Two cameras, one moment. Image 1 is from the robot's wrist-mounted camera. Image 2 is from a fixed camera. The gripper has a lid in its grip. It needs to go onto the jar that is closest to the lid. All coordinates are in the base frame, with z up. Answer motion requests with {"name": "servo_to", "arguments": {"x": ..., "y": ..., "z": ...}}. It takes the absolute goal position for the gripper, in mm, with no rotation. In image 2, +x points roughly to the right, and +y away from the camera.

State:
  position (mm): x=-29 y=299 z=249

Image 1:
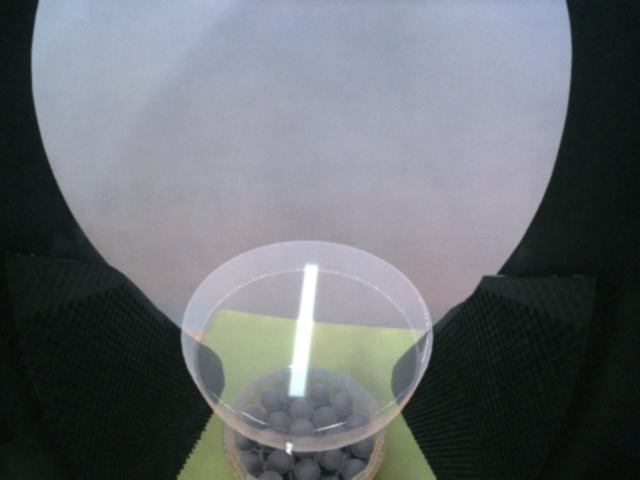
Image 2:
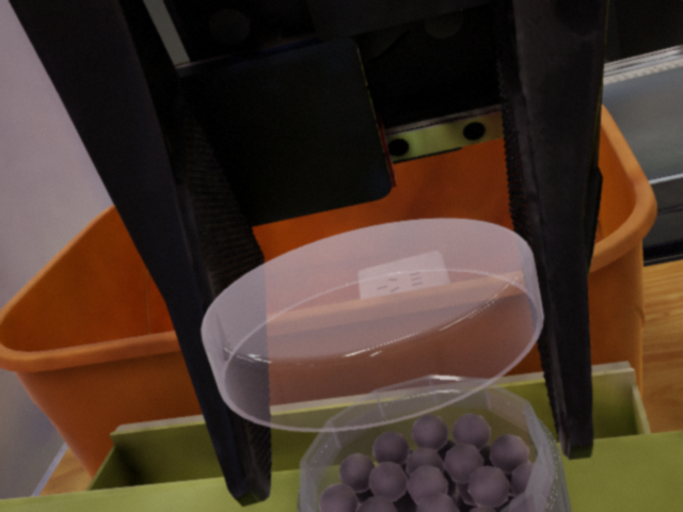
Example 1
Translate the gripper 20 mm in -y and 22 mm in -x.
{"name": "servo_to", "arguments": {"x": -51, "y": 279, "z": 249}}
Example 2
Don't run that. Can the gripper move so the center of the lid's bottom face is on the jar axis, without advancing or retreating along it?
{"name": "servo_to", "arguments": {"x": -28, "y": 306, "z": 249}}
